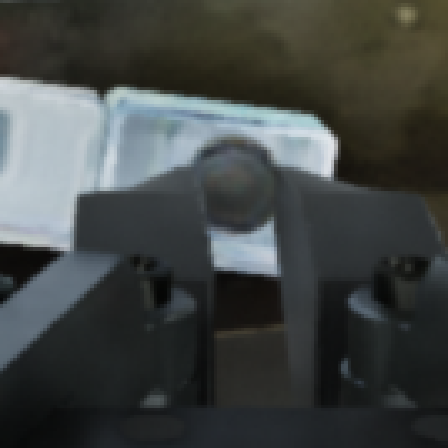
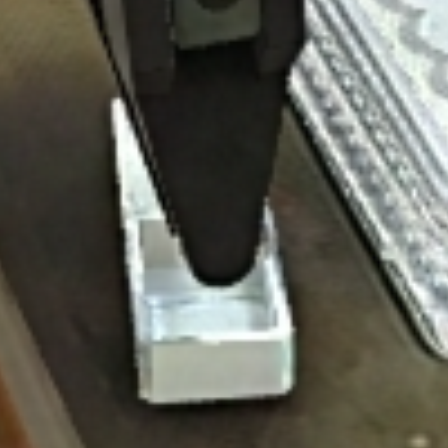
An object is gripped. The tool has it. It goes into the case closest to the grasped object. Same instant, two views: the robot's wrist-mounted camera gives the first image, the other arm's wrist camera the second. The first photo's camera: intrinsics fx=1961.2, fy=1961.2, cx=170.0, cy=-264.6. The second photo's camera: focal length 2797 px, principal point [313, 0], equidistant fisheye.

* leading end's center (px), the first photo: [232, 180]
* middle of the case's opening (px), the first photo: [215, 191]
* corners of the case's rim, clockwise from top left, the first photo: [123, 111], [327, 140], [305, 269], [101, 242]
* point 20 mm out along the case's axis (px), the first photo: [249, 237]
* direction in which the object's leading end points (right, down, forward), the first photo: [-0.02, -0.09, 1.00]
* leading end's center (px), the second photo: [225, 257]
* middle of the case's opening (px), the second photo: [206, 273]
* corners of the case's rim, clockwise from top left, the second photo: [136, 219], [260, 211], [281, 330], [149, 339]
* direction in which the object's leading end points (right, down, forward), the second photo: [0.11, 0.91, 0.39]
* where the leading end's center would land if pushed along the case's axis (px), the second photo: [225, 277]
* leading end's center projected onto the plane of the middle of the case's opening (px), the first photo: [228, 174]

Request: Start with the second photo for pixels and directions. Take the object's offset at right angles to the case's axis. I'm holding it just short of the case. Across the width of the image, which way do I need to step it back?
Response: To the left.

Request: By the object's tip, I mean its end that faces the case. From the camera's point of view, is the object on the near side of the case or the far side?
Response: The near side.

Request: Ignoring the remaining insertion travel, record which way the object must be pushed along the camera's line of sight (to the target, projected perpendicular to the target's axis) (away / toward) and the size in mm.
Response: Away, 1.0 mm

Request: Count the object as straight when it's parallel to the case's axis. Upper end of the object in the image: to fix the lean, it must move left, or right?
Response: right

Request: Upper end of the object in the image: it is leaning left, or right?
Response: left

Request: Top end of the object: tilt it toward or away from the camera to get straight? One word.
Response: toward

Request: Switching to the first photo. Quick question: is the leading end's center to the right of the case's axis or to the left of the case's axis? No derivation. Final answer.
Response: right

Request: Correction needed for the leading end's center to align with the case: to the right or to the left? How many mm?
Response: left, 1.5 mm
